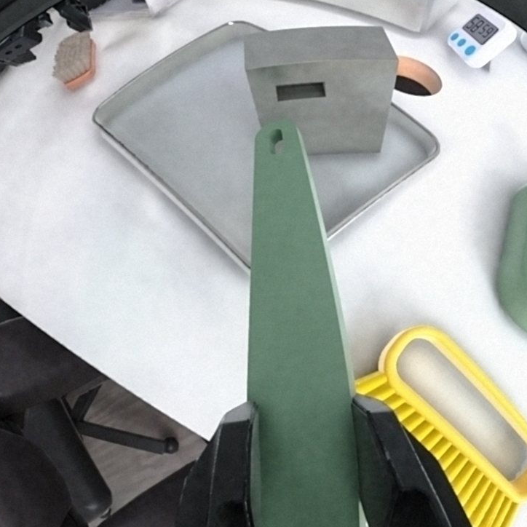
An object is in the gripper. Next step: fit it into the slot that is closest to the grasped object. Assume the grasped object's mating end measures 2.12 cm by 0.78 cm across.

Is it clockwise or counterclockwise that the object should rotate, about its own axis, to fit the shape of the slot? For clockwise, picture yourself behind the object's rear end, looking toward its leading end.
Clockwise
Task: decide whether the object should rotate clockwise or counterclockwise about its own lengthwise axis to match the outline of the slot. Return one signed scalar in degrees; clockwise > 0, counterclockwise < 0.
15
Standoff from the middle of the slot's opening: 21.9 mm
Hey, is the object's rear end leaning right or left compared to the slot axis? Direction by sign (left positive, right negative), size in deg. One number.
-1
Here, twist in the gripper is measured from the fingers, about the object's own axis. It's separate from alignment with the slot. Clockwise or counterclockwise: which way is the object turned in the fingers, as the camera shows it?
counterclockwise
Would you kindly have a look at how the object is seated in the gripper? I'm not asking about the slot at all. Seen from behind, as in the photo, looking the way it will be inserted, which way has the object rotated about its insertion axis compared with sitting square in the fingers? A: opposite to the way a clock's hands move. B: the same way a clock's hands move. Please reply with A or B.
A
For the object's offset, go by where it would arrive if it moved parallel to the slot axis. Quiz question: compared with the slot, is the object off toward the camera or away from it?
Away from it
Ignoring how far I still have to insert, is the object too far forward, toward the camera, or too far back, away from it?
It's too far back.
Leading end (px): (277, 126)
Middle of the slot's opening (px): (300, 91)
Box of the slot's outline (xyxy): [274, 81, 325, 101]
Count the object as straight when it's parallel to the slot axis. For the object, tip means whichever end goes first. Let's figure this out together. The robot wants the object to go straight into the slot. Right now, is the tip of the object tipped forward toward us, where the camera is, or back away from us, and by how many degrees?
Back away from us, 13 degrees.
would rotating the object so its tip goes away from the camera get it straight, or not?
no
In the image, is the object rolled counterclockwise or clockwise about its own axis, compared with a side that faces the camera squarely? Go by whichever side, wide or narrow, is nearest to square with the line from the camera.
Counterclockwise
